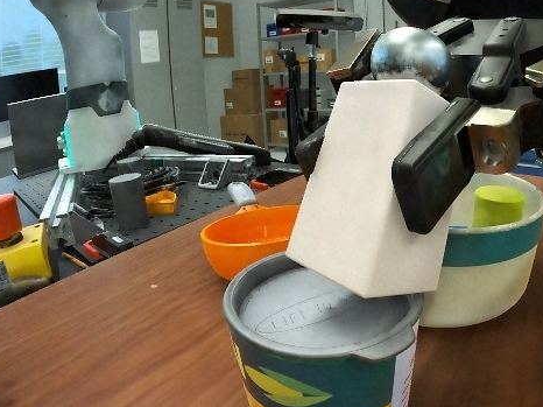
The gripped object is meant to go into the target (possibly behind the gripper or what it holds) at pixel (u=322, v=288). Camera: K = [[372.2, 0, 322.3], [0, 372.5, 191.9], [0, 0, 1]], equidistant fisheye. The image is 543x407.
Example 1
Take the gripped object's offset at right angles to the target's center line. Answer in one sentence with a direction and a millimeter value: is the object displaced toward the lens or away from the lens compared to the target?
It is displaced 5.8 mm toward the lens.
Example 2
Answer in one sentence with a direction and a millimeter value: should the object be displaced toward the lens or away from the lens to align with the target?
It should be displaced 5.8 mm away from the lens.
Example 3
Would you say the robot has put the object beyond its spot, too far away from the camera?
No
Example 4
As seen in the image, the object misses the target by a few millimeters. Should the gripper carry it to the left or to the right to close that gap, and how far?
To the left, 12.2 mm
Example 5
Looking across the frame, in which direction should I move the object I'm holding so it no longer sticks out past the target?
To the left.
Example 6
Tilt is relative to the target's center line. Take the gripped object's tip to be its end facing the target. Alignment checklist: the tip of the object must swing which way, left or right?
right
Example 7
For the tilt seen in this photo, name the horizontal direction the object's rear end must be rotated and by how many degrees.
Left, 15°
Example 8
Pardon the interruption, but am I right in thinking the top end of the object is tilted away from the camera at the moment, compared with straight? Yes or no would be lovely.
Yes
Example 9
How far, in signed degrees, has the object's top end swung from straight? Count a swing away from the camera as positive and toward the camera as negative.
+16°
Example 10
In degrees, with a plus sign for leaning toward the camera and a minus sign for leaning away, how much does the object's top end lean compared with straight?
-16°
